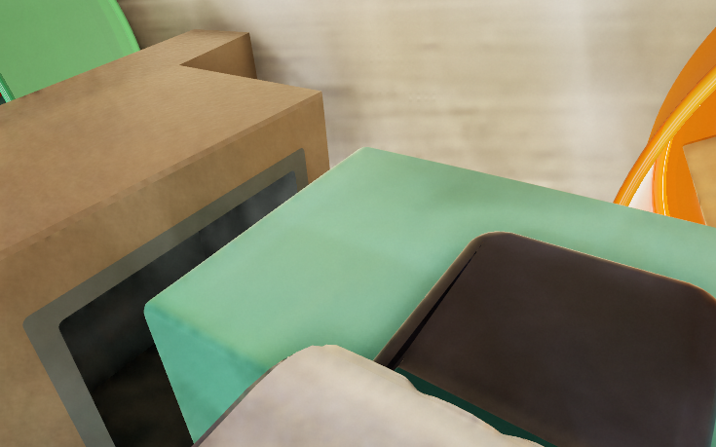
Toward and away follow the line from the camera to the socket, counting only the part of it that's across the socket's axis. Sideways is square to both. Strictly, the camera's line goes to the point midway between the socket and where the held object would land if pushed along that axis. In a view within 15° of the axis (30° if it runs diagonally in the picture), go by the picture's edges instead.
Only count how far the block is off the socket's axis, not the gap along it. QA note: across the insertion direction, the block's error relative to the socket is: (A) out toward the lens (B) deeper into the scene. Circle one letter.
A
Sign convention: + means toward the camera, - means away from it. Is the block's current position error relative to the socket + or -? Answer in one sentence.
The error is +.
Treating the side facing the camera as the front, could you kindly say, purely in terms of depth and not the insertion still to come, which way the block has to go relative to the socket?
Toward the back
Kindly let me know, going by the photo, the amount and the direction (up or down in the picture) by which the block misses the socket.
Up, 6.6 mm
